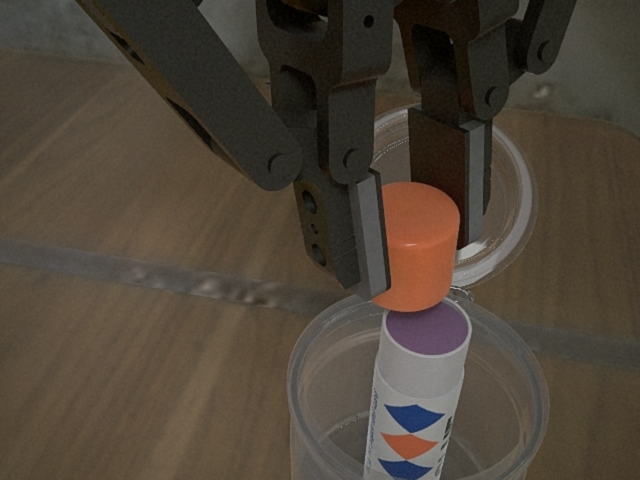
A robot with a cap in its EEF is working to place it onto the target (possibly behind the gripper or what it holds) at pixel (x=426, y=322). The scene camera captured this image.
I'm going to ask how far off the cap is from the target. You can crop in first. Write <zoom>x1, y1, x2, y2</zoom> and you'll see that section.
<zoom>280, 120, 520, 360</zoom>
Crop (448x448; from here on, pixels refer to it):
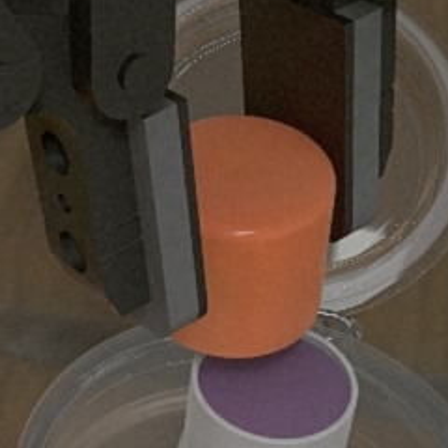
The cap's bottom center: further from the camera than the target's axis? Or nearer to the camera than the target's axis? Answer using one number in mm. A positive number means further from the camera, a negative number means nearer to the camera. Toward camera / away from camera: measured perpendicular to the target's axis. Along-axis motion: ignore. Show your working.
Bottom at (231, 291), target at (273, 378)
Gap along the axis ≈ 6.3 mm
Pushed straight on, it lands at (227, 321)
Its miss has a component of 49.5 px further from the camera
Scale that way ≈ 4.62 px/mm
Offset = 49.5 / 4.62 = 10.7 mm
Answer: 10.7
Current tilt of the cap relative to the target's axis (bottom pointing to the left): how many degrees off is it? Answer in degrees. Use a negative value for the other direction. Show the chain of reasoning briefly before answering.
Bottom at (231, 291)
20 mm back along its center line: (238, 195)
If it were straight, that would be at (244, 190)
The difference has a component of 5.0 px to the left
At about 7.0 px/mm, that's 5.0 / 7.0 = 0.7 mm
Its back end leans asin(0.7 / 20) = 2° that way, so its bottom points to the right
Answer: -2
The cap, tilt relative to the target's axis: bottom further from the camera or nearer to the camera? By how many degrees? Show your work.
Bottom at (231, 291)
20 mm back along its center line: (238, 195)
If it were straight, that would be at (244, 190)
The difference has a component of 5.0 px nearer to the camera
At about 4.31 px/mm, that's 5.0 / 4.31 = 1.2 mm
Its back end leans asin(1.2 / 20) = 3° that way, so its bottom points further from the camera
Answer: 3° further
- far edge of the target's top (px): (281, 321)
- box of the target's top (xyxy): [190, 320, 356, 443]
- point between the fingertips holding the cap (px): (228, 218)
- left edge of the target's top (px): (190, 365)
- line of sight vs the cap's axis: 44°
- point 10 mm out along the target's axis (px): (281, 331)
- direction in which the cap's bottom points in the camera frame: [0.03, 0.73, 0.68]
